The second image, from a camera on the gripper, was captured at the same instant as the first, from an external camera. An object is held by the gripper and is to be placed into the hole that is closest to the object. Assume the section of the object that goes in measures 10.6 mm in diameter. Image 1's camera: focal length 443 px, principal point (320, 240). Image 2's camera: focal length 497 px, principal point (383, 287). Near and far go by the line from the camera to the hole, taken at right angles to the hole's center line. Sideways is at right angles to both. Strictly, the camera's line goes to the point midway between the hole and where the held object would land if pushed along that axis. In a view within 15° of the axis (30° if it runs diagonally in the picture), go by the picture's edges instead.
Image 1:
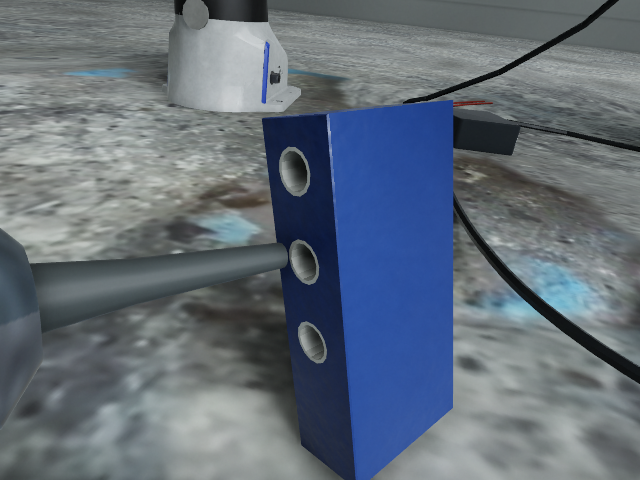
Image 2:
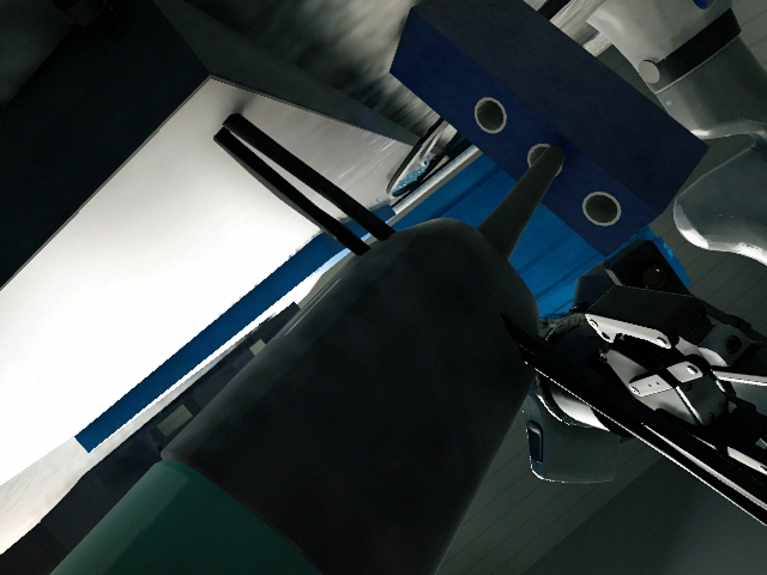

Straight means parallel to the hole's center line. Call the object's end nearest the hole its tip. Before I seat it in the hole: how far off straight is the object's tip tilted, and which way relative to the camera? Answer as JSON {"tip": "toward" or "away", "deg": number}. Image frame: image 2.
{"tip": "away", "deg": 3}
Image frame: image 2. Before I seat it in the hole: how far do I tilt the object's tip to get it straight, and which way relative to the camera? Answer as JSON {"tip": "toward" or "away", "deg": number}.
{"tip": "toward", "deg": 3}
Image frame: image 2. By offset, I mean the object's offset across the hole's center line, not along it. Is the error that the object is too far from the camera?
No
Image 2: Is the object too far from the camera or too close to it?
Too close to the camera, by 7 mm.
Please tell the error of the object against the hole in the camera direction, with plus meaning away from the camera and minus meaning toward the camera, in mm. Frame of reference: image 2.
-7 mm
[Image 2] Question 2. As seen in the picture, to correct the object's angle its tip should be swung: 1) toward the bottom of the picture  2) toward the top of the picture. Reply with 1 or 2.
1
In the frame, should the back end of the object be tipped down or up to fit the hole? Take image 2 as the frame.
up
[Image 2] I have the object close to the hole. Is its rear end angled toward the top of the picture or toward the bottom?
Bottom
